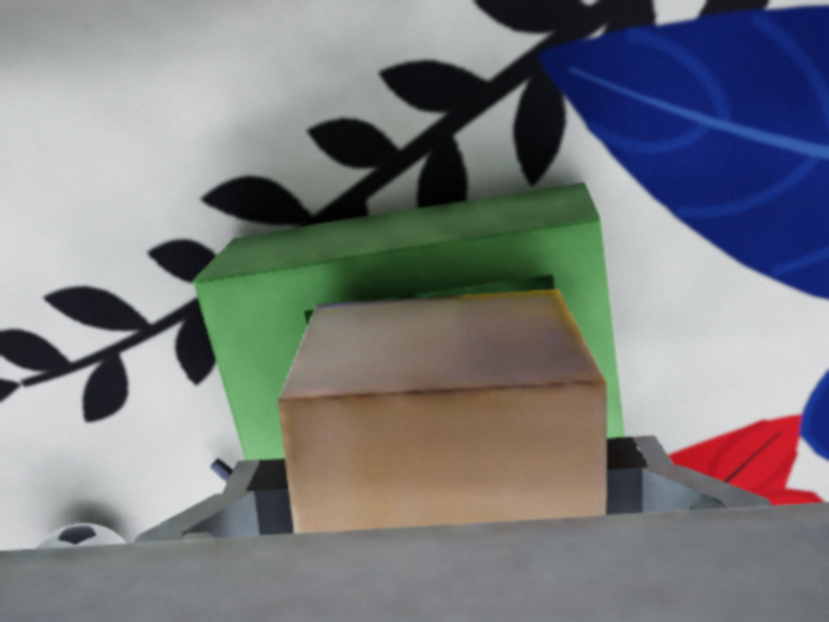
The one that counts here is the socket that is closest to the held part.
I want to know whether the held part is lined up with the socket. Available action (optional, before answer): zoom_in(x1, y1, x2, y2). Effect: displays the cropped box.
zoom_in(160, 112, 670, 622)
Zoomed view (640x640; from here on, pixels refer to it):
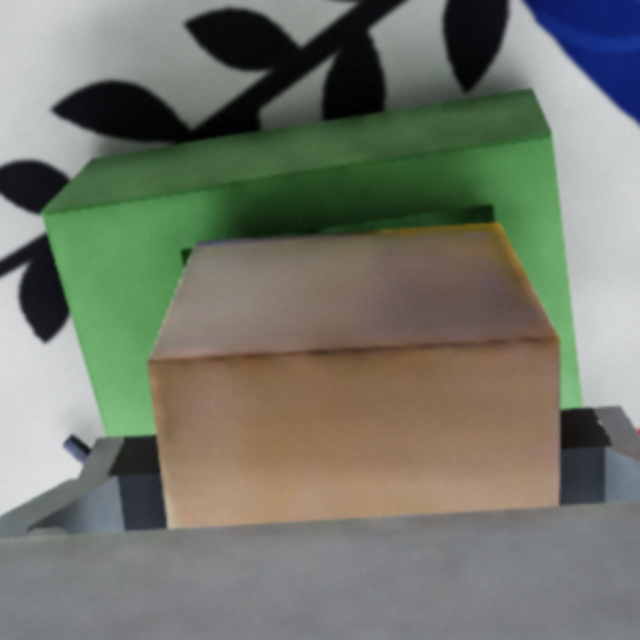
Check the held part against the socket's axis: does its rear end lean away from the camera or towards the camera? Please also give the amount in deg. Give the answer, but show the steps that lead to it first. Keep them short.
If it were straight, the held part would be seen about 28° from end-on
It's seen about 24° from end-on
Its rear end leans 28 - 24 = 4° towards the camera, so its leading end points away from the camera
Answer: 4° towards
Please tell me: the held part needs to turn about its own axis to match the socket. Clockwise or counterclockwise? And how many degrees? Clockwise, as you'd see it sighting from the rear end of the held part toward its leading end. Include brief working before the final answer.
Across its leading end, its midline runs from (209, 379) to (502, 363)
Matched to the socket, that would run from (212, 394) to (501, 347)
So it's rolled about 7° clockwise
Answer: 7° counterclockwise
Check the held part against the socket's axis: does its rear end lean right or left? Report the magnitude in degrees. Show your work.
Leading end at (355, 371)
50 mm back along its center line: (362, 504)
If it were straight, that would be at (339, 520)
The difference has a component of 21.3 px right
At about 6.38 px/mm, that's 21.3 / 6.38 = 3.3 mm
Its rear end leans asin(3.3 / 50) = 4° that way, so its leading end points left
Answer: 4° right
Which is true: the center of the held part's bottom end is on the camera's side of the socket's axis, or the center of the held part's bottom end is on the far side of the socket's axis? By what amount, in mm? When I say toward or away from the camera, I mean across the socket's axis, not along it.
2.6 mm to the camera's side
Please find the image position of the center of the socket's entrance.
(360, 368)
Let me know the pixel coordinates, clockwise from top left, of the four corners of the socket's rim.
(179, 249), (493, 203), (531, 480), (244, 512)
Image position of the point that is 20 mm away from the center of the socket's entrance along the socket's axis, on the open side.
(355, 417)
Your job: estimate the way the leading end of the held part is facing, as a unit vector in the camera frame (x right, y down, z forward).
[0.01, -0.31, 0.95]
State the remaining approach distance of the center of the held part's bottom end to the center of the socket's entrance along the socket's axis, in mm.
6.5 mm
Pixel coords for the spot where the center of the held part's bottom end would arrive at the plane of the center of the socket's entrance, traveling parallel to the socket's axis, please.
(357, 356)
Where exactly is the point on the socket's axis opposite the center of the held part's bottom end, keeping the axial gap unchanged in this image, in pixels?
(359, 383)
